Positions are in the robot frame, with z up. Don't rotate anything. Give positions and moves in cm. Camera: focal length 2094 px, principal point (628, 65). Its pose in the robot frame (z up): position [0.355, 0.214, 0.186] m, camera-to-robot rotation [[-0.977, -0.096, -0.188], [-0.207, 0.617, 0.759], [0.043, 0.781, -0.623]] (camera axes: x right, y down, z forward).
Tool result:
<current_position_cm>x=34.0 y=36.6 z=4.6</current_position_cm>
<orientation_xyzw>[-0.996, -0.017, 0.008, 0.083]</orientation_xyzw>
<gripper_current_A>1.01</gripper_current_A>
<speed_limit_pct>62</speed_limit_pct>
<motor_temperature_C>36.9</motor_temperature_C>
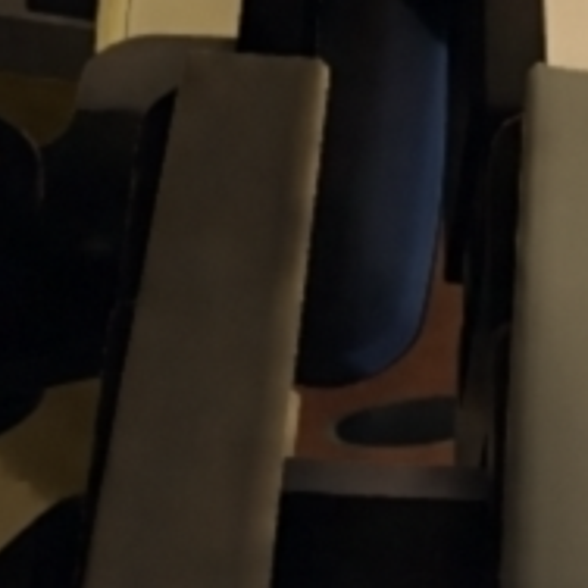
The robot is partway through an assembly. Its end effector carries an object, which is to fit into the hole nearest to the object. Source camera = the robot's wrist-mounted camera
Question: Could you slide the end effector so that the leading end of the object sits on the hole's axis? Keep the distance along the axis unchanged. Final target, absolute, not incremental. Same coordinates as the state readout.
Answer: x=32.7 y=36.6 z=4.1

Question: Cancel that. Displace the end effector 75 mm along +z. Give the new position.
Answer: x=34.0 y=36.6 z=12.1

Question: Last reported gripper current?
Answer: 1.01 A
